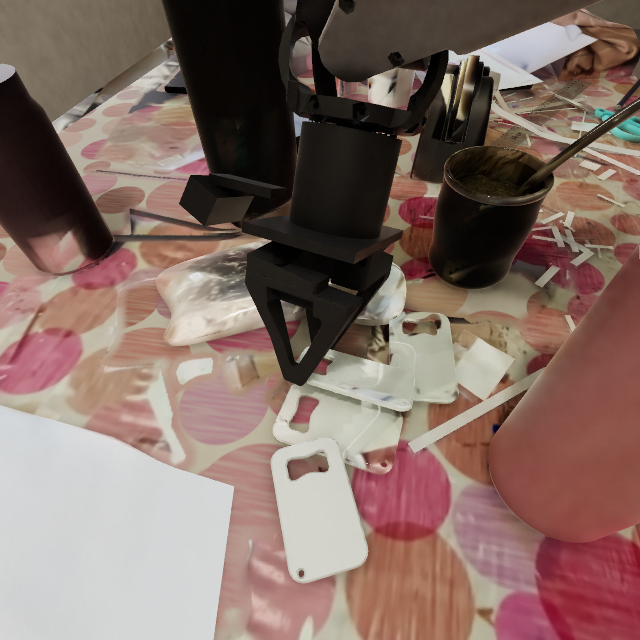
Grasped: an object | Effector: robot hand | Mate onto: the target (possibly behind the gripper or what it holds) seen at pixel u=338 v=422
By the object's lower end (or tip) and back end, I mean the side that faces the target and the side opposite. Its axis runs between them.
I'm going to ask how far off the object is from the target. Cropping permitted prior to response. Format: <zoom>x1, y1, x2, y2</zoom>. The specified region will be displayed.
<zoom>230, 260, 490, 520</zoom>
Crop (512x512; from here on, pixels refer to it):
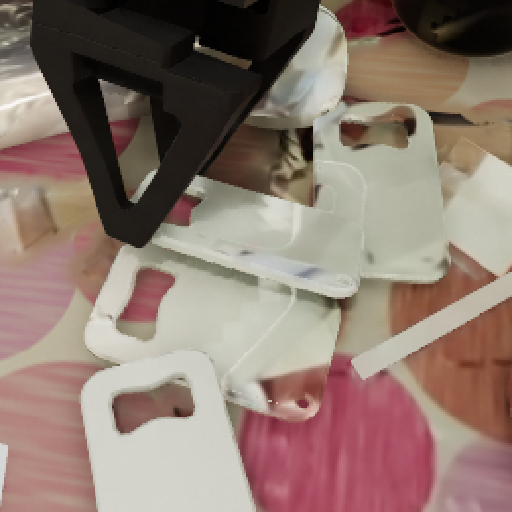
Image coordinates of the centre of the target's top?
(212, 320)
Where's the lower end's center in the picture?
(243, 232)
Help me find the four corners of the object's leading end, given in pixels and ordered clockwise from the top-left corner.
(153, 172), (363, 231), (355, 307), (110, 233)
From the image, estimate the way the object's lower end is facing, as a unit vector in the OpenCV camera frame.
[-0.16, 0.90, 0.41]
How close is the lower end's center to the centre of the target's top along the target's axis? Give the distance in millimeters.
13.5 mm
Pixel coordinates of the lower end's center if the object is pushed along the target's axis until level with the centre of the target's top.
(242, 251)
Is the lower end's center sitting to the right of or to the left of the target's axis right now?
right
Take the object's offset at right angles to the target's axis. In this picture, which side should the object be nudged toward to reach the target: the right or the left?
It should be nudged toward the left.
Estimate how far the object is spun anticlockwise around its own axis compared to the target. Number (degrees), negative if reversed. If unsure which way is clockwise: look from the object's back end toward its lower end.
+2
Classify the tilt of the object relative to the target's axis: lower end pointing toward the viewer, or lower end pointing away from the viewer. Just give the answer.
toward
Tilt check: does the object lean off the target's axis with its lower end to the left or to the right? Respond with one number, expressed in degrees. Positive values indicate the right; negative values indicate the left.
-9
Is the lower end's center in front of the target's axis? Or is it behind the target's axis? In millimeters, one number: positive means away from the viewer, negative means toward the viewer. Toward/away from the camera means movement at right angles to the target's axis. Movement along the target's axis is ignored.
+27.9
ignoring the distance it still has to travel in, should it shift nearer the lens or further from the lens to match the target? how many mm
nearer the lens, 27.9 mm
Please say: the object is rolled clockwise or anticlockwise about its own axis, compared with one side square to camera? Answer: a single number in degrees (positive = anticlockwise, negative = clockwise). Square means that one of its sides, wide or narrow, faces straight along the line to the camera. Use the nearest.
-4
